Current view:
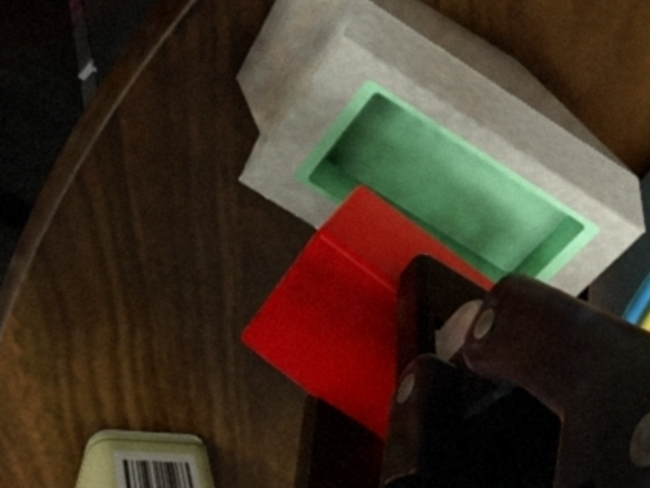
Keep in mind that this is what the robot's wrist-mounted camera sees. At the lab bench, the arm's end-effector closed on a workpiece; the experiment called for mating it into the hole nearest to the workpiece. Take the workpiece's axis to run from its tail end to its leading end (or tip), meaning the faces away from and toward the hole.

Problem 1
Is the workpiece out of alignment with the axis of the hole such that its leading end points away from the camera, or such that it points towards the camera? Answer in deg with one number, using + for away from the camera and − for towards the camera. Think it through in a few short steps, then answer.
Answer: If it were straight, the workpiece would be seen about 41° from end-on
It's seen about 27° from end-on
Its tail end leans 41 - 27 = 14° towards the camera, so its leading end points away from the camera
So: 14

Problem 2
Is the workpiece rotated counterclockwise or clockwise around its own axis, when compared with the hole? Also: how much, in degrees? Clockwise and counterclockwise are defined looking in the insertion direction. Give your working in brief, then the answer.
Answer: Across its leading end, its midline runs from (323, 232) to (553, 406)
Matched to the hole, that would run from (325, 229) to (550, 409)
So it's rolled about 2° counterclockwise
So: 2° counterclockwise

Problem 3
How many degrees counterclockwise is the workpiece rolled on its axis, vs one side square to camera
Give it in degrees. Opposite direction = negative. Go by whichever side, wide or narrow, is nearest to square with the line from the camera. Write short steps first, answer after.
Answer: Across its leading end, its midline runs from (323, 232) to (553, 406)
Square to the camera, that would run from (310, 256) to (569, 384)
So it's rolled about 12° clockwise
So: -12

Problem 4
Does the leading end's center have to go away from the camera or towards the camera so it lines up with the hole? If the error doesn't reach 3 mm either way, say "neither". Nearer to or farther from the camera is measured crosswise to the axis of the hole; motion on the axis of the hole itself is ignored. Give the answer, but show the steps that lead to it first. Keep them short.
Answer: Leading end at (437, 318), hole at (445, 202)
Gap along the axis ≈ 43.1 mm
Pushed straight in, it lands at (453, 202)
Its miss has a component of 1.4 px towards the camera
Scale that way ≈ 3.39 px/mm
Offset = 1.4 / 3.39 = 0.4 mm
So: neither

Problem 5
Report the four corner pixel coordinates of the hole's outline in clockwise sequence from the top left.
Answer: (374, 90), (586, 226), (508, 304), (306, 179)

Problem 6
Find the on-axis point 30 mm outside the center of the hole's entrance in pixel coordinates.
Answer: (433, 279)

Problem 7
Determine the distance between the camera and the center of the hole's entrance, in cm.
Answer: 25.4 cm

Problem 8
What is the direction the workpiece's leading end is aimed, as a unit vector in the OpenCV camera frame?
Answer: [0.27, -0.26, 0.93]

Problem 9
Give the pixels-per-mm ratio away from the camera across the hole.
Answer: 3.4

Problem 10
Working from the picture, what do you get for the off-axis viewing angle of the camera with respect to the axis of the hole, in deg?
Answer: 35
